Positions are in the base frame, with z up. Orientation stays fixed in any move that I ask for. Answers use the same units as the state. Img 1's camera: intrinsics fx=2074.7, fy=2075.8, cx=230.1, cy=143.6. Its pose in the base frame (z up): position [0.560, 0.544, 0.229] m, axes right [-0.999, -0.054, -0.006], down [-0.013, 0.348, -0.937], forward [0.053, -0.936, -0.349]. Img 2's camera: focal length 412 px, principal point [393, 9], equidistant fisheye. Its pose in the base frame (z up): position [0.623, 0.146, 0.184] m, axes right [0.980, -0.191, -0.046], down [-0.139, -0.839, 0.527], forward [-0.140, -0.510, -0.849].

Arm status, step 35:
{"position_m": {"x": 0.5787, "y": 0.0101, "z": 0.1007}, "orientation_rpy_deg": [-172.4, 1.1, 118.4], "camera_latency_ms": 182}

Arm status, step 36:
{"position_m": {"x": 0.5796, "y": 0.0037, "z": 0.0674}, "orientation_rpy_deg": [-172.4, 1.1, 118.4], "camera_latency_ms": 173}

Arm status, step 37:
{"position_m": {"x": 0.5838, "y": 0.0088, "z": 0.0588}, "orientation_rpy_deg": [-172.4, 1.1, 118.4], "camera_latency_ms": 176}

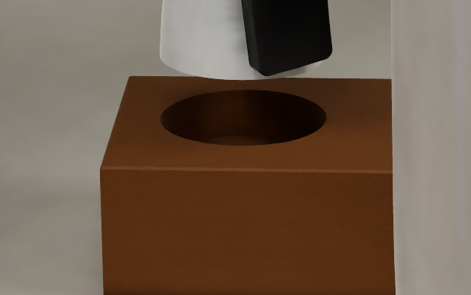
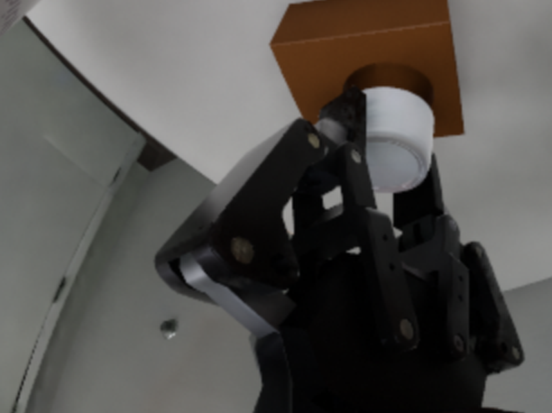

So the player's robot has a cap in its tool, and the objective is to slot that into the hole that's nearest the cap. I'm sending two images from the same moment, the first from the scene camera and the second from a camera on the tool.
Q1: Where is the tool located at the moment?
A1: {"x": 0.5838, "y": 0.0088, "z": 0.0588}
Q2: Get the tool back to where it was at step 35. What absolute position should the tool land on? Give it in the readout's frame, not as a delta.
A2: {"x": 0.5787, "y": 0.0101, "z": 0.1007}
